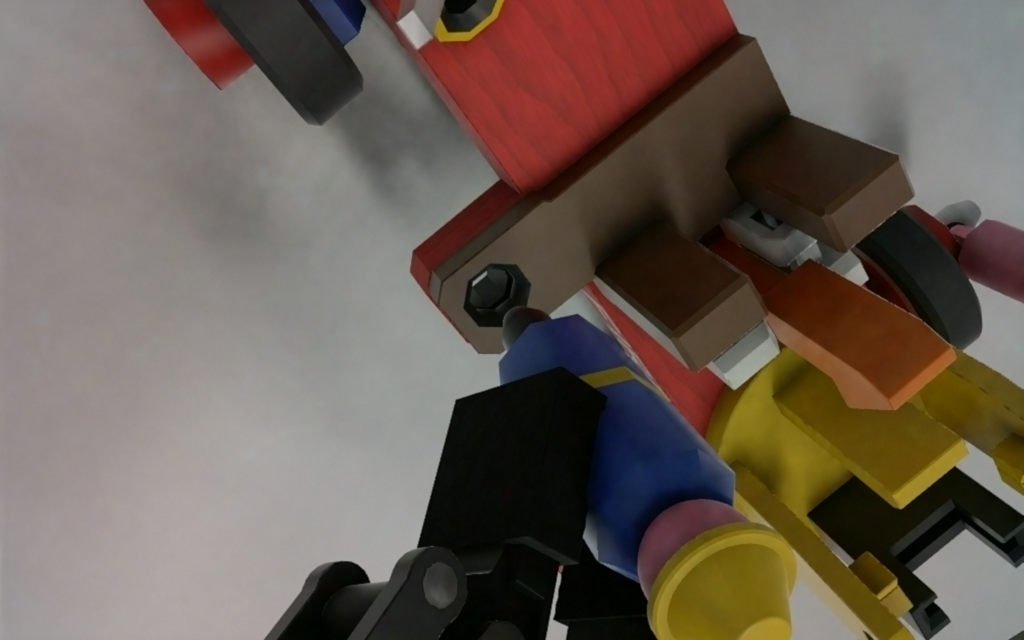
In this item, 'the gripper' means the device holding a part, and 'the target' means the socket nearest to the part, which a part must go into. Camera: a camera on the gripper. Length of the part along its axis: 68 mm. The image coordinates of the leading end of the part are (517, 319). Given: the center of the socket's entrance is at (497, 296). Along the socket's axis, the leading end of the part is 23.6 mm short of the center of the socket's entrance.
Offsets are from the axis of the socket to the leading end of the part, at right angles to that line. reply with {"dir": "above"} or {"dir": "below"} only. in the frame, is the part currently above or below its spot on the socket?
{"dir": "above"}

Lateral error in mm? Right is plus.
-5 mm

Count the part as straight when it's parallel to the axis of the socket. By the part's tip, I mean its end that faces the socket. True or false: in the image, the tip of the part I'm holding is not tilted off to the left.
True

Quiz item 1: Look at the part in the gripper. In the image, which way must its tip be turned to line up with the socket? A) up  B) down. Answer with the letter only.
B

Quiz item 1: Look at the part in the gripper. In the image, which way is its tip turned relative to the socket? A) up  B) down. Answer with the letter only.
A
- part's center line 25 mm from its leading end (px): (581, 403)
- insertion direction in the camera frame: [-0.34, -0.40, 0.85]
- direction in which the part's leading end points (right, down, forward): [-0.32, -0.43, 0.85]
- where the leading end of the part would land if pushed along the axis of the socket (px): (468, 263)
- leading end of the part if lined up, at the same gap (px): (548, 354)
